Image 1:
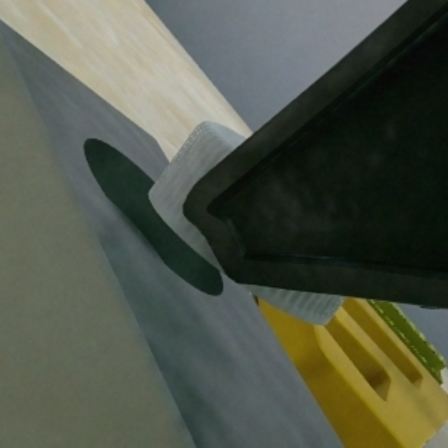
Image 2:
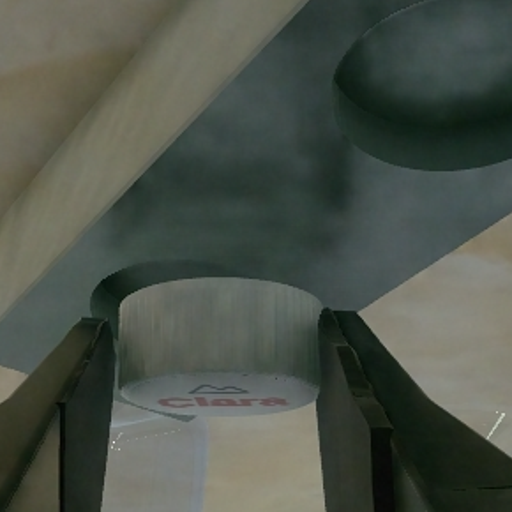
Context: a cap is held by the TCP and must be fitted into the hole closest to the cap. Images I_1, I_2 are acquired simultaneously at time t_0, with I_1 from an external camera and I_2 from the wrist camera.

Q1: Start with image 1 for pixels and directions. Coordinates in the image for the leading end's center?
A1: x=238, y=253

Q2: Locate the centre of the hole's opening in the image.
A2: x=154, y=214

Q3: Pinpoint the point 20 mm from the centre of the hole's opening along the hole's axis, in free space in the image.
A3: x=252, y=128

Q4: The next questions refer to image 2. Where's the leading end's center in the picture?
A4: x=221, y=311

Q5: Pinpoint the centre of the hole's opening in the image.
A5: x=183, y=311

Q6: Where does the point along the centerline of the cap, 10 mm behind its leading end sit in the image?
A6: x=221, y=376

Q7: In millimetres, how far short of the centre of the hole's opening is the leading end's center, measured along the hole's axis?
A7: 7 mm

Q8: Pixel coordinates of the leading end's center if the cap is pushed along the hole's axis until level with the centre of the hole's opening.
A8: x=222, y=269

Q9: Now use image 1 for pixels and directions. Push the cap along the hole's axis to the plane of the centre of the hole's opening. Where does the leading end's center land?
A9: x=199, y=286

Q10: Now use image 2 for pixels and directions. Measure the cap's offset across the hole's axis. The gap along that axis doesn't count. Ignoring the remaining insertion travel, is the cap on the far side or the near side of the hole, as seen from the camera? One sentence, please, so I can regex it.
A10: It is on the near side.

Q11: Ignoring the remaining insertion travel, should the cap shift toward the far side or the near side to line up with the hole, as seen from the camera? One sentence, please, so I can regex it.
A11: It should shift toward the far side.

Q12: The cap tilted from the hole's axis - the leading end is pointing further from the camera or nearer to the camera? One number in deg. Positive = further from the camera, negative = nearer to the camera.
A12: -13

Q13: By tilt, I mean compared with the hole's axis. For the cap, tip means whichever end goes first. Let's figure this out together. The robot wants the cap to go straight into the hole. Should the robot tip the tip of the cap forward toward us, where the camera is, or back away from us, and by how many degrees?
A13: Back away from us, 13 degrees.

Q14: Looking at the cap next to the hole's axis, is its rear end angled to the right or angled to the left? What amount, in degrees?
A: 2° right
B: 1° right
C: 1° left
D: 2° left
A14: A

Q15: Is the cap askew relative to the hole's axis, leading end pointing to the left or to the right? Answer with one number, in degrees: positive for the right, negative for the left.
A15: -2
